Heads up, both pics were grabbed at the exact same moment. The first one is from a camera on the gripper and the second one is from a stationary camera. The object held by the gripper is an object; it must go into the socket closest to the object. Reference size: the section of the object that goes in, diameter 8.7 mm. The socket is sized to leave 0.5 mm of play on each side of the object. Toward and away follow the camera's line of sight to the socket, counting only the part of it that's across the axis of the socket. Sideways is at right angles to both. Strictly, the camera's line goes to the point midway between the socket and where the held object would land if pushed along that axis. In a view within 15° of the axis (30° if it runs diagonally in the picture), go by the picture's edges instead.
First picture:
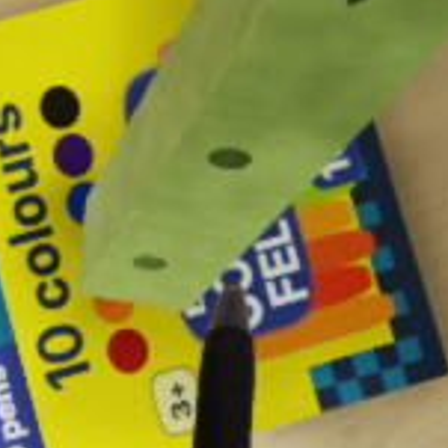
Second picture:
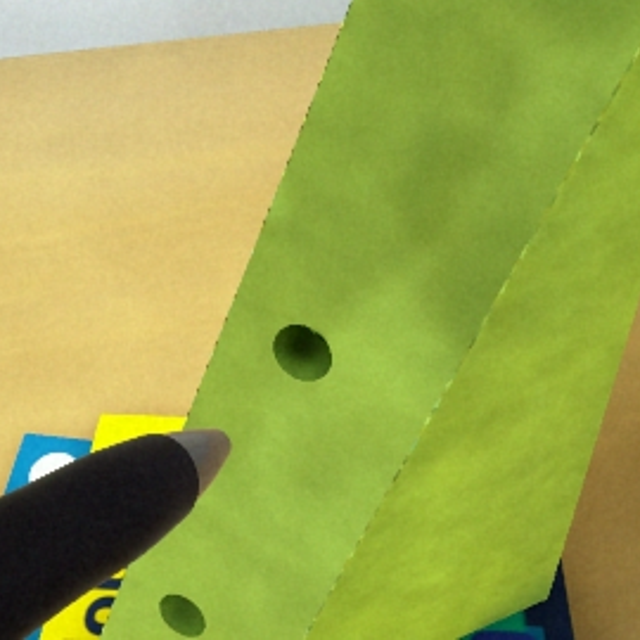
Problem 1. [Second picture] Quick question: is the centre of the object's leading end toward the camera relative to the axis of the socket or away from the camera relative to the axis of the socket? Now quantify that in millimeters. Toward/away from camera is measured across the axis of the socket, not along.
toward, 5.9 mm
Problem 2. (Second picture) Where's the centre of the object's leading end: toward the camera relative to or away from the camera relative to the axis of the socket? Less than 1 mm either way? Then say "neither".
toward
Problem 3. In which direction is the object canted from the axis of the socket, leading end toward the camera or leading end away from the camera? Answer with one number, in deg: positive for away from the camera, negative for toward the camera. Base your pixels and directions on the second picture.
15
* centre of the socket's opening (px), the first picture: (229, 159)
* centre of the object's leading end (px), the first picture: (233, 286)
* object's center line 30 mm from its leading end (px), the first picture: (223, 408)
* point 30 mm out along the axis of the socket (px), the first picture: (223, 285)
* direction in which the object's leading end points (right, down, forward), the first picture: [0.09, -0.76, 0.64]
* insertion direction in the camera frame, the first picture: [0.06, -0.93, 0.37]
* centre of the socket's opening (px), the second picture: (302, 353)
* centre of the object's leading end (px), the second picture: (217, 444)
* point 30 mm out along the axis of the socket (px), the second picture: (210, 466)
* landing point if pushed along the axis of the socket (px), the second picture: (317, 323)
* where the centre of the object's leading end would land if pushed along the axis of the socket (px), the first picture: (240, 147)
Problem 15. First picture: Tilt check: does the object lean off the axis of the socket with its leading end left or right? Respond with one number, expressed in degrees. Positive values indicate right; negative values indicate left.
1
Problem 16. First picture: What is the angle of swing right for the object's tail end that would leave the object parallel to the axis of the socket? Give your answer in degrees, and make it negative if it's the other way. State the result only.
1
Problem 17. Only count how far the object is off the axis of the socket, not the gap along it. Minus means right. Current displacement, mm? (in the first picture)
-2.1 mm
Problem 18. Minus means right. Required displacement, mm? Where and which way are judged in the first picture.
2.1 mm
